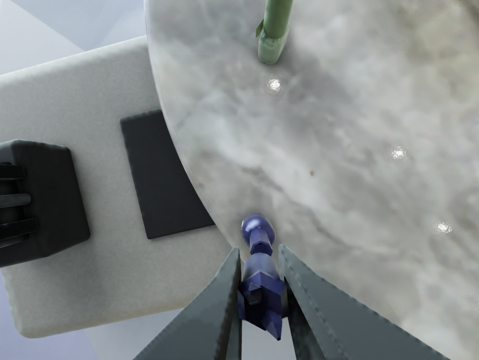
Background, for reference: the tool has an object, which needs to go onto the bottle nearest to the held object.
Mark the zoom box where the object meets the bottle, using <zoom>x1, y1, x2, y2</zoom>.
<zoom>180, 210, 330, 360</zoom>
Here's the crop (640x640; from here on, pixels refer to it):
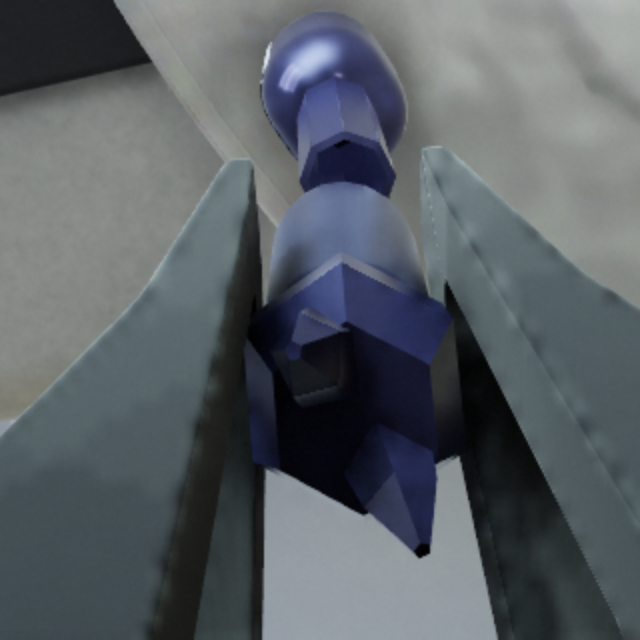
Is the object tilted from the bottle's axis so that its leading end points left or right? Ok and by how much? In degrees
0 degrees
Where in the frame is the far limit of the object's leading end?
[353, 330]
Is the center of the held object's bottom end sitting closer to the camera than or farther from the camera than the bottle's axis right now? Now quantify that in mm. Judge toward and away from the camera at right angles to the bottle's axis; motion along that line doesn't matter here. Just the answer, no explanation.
Farther, 3.7 mm
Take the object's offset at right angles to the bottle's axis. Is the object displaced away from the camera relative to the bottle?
Yes
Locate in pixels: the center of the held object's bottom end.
[344, 254]
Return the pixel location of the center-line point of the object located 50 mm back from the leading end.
[353, 394]
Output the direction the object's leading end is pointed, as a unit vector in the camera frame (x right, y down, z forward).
[0.08, 0.14, 0.99]
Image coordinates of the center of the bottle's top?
[347, 178]
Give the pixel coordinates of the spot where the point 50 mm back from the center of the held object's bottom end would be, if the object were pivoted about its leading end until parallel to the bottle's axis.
[368, 485]
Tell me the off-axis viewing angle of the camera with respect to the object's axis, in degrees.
14 degrees
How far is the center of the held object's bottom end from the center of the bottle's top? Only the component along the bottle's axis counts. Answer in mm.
20.8 mm
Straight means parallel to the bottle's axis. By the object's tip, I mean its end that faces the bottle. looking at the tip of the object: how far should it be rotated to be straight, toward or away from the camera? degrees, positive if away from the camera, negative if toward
-9°
